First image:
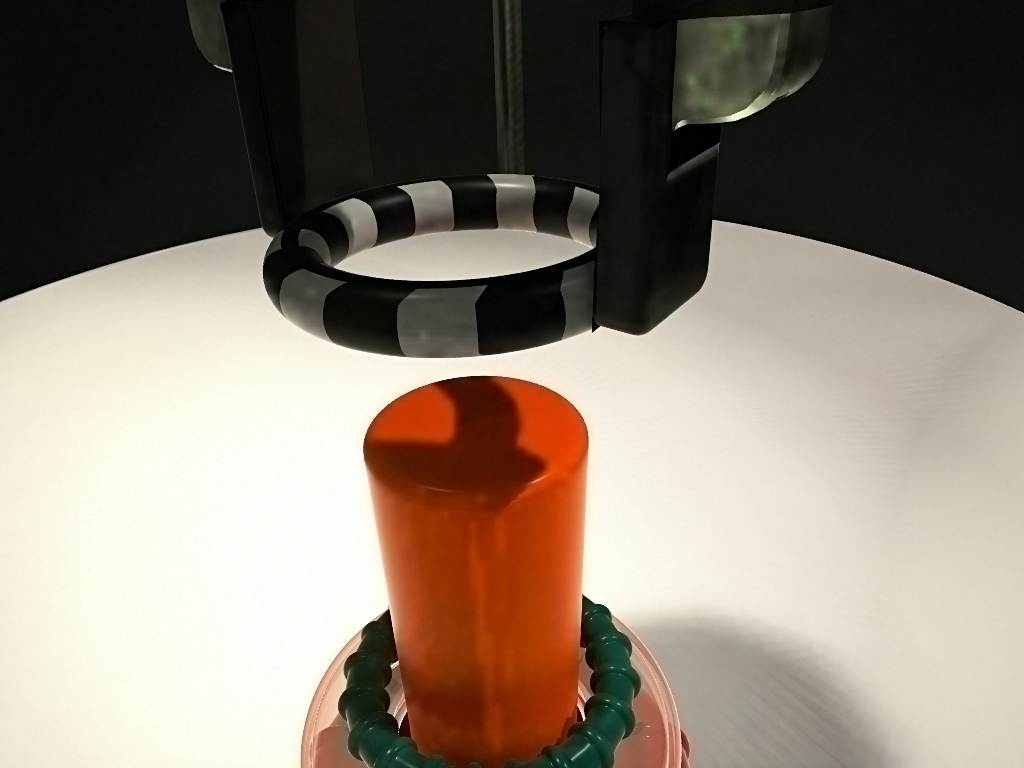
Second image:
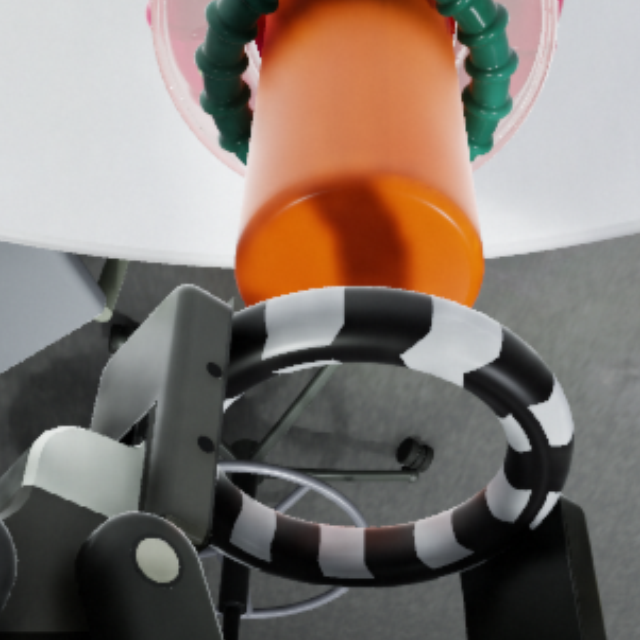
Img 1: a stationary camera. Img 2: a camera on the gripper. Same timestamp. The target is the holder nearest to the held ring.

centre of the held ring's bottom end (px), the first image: [465, 281]
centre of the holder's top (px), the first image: [474, 423]
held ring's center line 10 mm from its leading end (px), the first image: [460, 220]
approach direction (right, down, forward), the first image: [0.03, 0.87, 0.50]
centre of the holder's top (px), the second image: [359, 284]
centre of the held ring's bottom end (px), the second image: [358, 426]
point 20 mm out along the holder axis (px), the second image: [359, 375]
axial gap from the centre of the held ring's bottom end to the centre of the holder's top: 28.2 mm
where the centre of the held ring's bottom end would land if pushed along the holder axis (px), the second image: [358, 295]
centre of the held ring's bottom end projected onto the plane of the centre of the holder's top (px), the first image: [474, 430]
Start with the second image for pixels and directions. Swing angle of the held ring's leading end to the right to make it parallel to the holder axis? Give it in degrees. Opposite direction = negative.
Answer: -0.6
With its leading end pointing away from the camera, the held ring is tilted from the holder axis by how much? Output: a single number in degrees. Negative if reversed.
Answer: 0.3
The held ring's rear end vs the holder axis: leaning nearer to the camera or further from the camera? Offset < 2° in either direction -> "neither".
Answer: neither
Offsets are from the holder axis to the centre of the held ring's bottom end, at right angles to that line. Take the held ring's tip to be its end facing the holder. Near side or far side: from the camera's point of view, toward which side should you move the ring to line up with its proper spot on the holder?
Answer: Near side
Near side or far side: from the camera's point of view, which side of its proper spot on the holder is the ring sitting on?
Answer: Far side
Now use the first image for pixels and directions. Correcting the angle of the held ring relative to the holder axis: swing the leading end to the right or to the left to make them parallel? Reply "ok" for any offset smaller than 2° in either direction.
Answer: ok
